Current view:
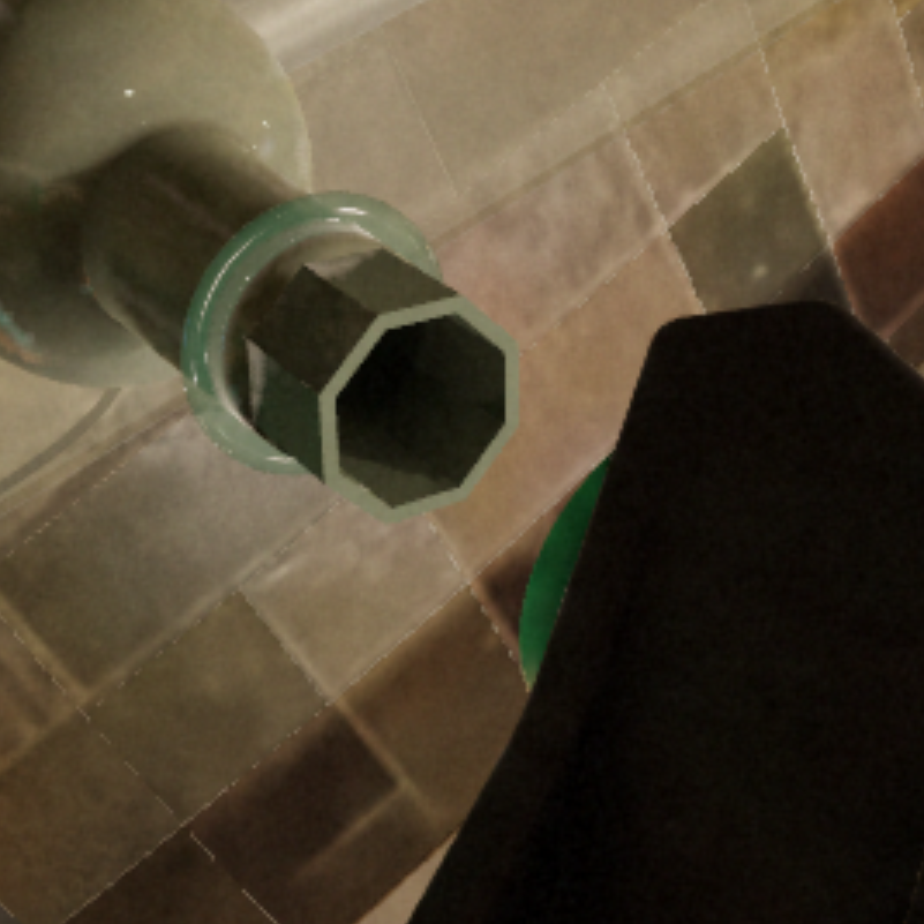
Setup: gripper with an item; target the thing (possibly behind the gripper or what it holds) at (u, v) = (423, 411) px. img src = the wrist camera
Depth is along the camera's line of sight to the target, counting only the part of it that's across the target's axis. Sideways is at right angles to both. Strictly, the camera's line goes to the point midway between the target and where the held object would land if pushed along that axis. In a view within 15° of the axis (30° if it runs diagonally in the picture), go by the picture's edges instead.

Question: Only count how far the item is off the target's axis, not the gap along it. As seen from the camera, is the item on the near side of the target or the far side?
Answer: near
